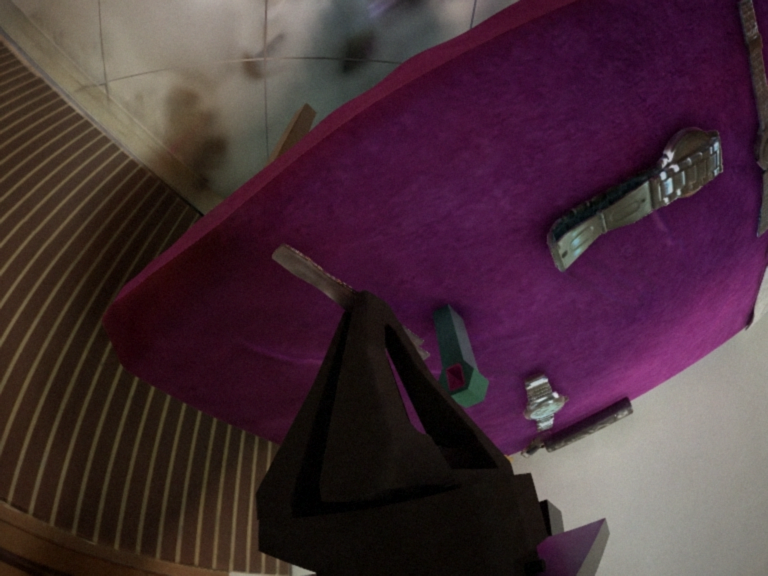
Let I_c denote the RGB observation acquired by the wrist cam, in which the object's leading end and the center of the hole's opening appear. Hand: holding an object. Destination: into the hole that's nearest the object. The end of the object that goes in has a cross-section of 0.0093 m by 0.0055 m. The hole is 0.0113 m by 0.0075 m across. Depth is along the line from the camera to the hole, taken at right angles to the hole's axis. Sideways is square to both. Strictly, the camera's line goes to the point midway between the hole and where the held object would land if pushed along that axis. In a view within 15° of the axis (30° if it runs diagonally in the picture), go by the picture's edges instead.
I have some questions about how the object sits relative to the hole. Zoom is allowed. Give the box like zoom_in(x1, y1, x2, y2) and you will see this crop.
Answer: zoom_in(390, 320, 490, 420)
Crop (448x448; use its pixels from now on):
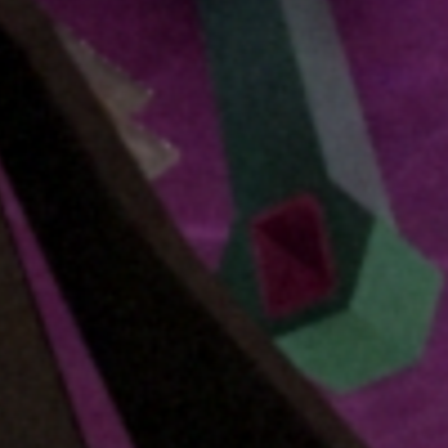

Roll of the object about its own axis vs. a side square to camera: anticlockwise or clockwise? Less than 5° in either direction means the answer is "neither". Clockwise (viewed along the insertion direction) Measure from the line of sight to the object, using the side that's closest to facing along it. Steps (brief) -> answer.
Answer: Across its leading end, its midline runs from (131, 153) to (169, 125)
Square to the camera, that would run from (136, 160) to (164, 119)
So it's rolled about 26° clockwise
Final answer: clockwise

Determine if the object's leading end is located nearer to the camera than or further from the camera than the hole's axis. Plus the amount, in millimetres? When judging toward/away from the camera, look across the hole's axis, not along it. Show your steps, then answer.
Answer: Leading end at (150, 139), hole at (291, 254)
Gap along the axis ≈ 26.0 mm
Pushed straight in, it lands at (274, 236)
Its miss has a component of 24.7 px further from the camera
Scale that way ≈ 7.06 px/mm
Offset = 24.7 / 7.06 = 3.5 mm
Final answer: 3.5 mm further

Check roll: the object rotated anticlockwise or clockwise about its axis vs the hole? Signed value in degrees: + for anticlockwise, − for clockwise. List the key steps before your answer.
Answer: Across its leading end, its midline runs from (131, 153) to (169, 125)
Matched to the hole, that would run from (130, 150) to (170, 129)
So it's rolled about 11° anticlockwise
Final answer: +11

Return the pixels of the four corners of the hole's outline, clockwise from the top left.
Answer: (254, 225), (311, 198), (330, 284), (270, 310)

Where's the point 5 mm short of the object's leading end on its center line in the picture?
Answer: (121, 120)

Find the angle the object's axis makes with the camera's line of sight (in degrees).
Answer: 43

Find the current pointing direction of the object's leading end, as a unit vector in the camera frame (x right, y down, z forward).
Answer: [0.64, 0.50, 0.58]

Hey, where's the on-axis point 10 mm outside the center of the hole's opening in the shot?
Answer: (247, 220)
